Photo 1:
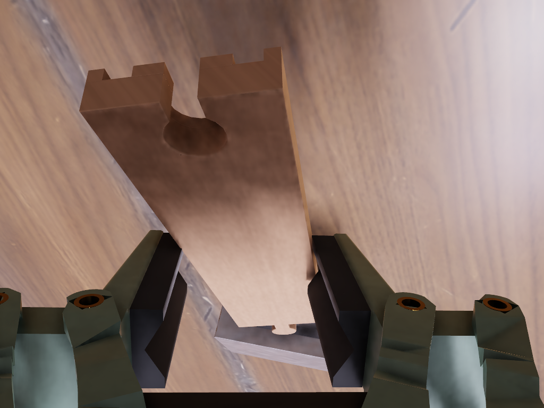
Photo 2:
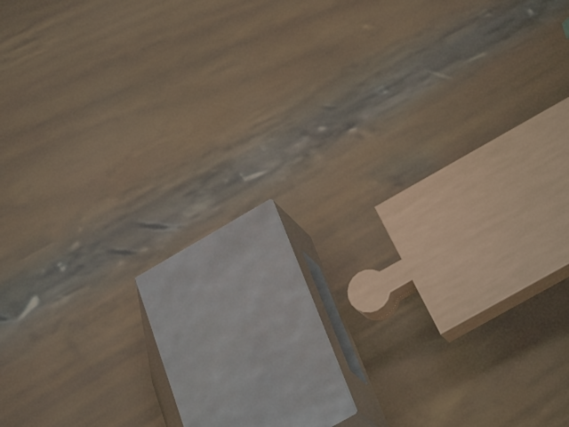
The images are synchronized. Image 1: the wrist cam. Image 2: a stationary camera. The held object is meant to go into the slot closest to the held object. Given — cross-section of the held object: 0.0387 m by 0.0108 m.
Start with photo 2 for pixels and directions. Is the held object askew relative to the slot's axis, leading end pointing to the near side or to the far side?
near side
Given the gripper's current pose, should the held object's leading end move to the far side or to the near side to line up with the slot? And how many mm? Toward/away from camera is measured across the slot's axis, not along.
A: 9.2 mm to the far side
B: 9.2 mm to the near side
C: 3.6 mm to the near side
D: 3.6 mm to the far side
D
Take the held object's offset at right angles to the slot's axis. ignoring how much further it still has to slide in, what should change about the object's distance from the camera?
make it farther
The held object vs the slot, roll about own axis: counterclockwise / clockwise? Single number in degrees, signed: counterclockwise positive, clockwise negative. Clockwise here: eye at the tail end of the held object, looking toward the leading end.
+13
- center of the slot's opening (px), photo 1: [283, 320]
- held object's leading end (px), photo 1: [285, 323]
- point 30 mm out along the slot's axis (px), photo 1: [276, 304]
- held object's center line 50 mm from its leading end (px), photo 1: [270, 288]
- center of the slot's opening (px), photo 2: [334, 316]
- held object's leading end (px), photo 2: [354, 305]
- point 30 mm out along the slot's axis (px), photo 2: [432, 261]
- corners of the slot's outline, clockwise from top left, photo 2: [301, 249], [319, 266], [368, 386], [350, 370]
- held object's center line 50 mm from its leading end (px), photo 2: [523, 211]
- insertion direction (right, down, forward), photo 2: [-0.85, 0.49, 0.20]
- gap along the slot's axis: 7.0 mm
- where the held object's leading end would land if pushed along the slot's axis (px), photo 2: [332, 318]
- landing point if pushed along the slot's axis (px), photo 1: [286, 326]
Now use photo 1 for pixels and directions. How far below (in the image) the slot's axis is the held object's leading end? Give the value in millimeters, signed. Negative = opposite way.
+3.4
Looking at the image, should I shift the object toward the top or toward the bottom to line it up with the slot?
Shift it toward the top of the image.
